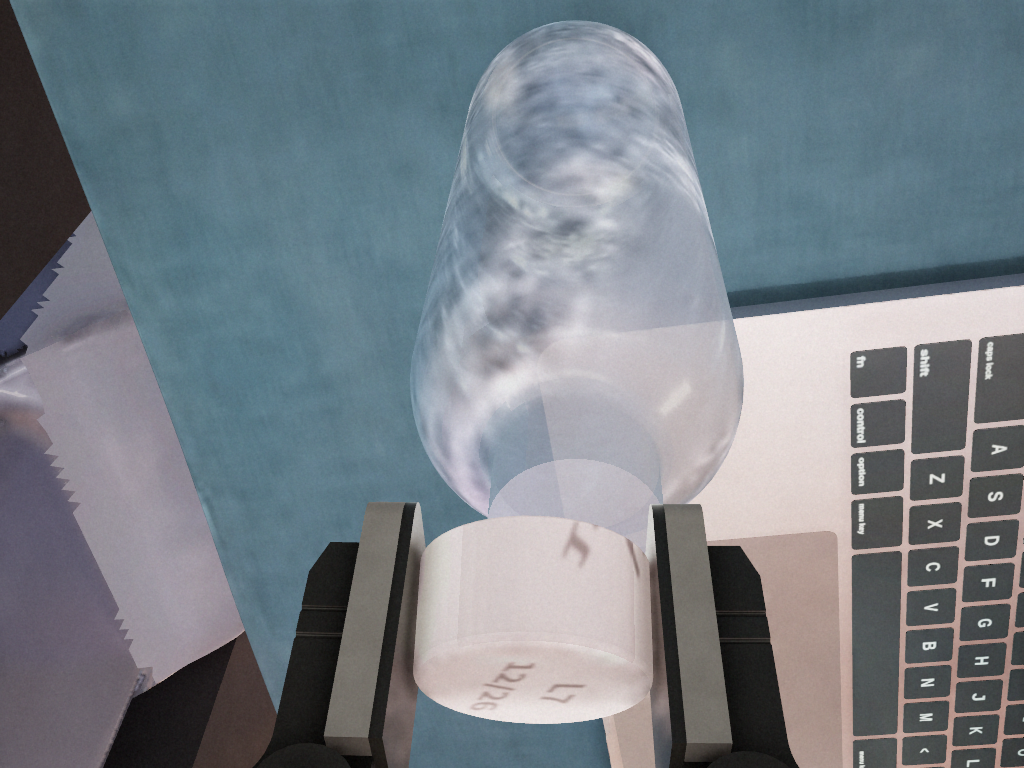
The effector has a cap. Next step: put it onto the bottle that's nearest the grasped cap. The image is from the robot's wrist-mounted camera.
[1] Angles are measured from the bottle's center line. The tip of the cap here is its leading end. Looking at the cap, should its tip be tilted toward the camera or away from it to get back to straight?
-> away
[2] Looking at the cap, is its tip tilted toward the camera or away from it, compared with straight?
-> toward
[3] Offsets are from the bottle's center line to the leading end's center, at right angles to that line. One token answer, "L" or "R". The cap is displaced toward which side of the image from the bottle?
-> L
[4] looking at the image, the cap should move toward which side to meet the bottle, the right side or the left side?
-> the right side
